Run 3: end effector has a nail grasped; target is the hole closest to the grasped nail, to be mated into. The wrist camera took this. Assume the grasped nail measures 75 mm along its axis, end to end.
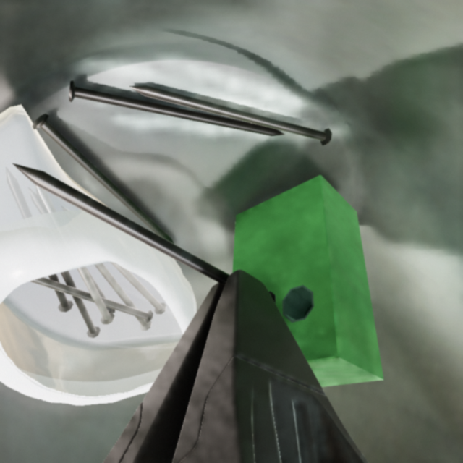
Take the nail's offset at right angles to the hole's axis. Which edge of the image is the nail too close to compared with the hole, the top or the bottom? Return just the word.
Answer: bottom
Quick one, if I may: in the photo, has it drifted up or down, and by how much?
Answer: Down, 4.2 mm
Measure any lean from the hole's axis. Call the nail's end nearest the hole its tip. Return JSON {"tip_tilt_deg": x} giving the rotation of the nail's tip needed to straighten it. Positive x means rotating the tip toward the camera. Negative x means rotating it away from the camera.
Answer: {"tip_tilt_deg": -5}
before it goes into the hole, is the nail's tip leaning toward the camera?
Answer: yes
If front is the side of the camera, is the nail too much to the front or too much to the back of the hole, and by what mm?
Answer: Too much to the front, 1.3 mm.
